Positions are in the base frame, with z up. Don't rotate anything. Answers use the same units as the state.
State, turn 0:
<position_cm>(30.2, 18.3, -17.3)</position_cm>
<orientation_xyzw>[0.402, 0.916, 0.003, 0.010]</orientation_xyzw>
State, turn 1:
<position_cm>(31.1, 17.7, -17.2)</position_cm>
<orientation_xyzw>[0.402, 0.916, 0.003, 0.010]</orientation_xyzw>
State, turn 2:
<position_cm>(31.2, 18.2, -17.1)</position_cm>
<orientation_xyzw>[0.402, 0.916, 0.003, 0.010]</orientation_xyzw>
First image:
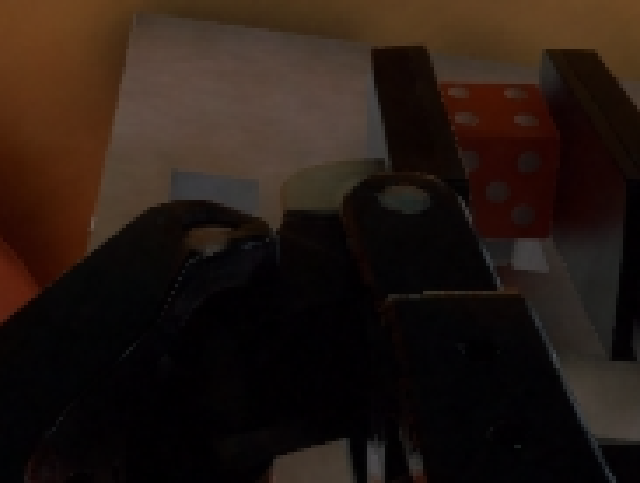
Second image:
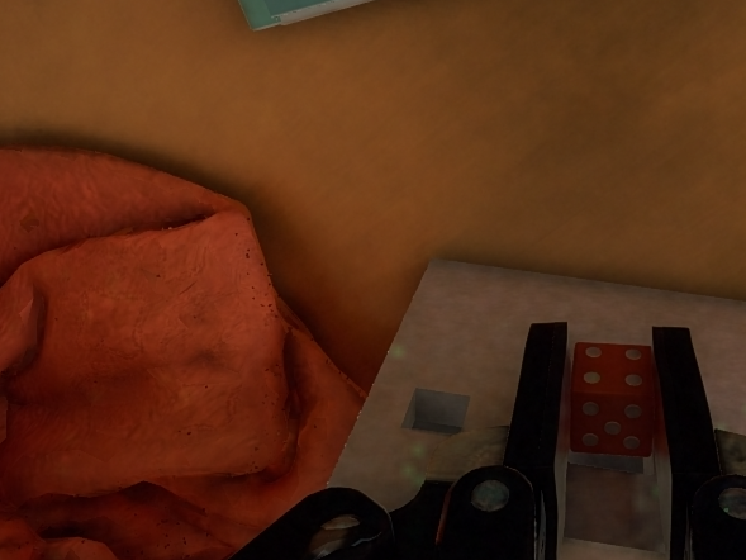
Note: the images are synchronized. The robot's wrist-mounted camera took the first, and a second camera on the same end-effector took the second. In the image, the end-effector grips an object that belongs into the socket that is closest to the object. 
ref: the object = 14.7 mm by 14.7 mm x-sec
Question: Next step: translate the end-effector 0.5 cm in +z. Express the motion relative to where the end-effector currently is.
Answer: (0.0, 0.0, 0.5)
